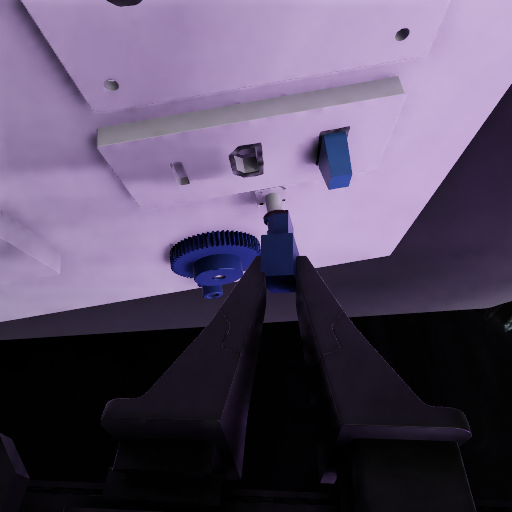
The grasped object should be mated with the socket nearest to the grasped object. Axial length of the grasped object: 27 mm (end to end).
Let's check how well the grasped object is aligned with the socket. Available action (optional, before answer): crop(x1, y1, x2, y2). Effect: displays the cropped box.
crop(190, 80, 390, 280)
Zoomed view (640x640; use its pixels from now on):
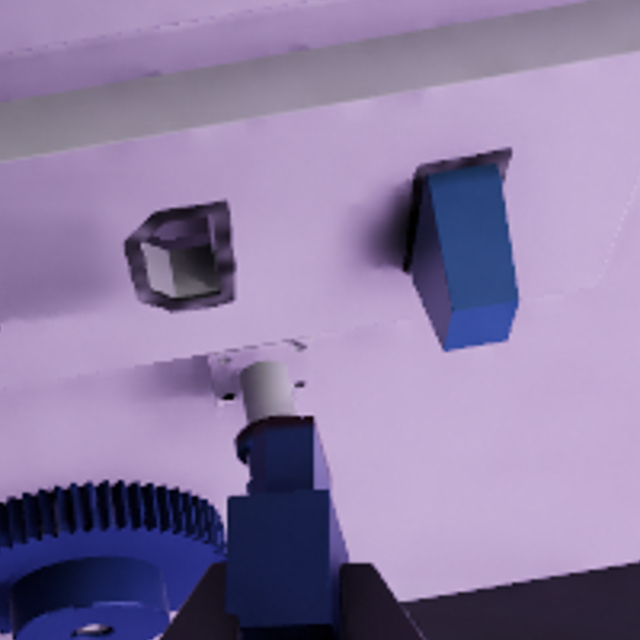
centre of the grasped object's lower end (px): [292, 449]
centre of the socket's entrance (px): [181, 262]
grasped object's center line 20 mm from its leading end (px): [291, 600]
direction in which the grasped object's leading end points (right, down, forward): [0.03, -0.93, 0.37]
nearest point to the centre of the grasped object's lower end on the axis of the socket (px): [217, 464]
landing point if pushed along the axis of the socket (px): [251, 249]
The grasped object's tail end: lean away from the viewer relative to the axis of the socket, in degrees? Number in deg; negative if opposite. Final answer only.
-1
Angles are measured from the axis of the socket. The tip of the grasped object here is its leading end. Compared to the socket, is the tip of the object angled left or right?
Right.
